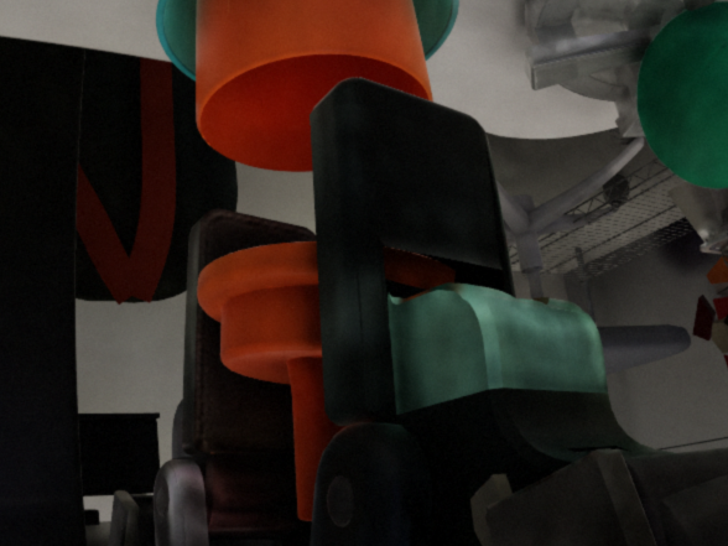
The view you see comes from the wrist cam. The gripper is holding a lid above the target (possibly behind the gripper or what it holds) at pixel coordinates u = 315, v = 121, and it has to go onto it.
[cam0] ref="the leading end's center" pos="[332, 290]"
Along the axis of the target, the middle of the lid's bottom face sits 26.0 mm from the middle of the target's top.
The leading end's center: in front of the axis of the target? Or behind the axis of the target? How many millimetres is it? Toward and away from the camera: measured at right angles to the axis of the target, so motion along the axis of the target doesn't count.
0 mm
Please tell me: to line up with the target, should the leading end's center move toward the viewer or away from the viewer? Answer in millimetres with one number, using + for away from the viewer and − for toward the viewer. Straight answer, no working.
0
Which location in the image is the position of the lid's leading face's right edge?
[466, 293]
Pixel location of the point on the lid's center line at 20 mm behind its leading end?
[326, 442]
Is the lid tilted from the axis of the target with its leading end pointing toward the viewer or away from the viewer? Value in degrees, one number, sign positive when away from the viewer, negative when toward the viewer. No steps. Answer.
2
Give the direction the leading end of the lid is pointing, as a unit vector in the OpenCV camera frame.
[0.05, -0.94, 0.33]
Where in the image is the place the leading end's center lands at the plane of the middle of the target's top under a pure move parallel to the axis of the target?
[313, 120]
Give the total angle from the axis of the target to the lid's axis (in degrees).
8°
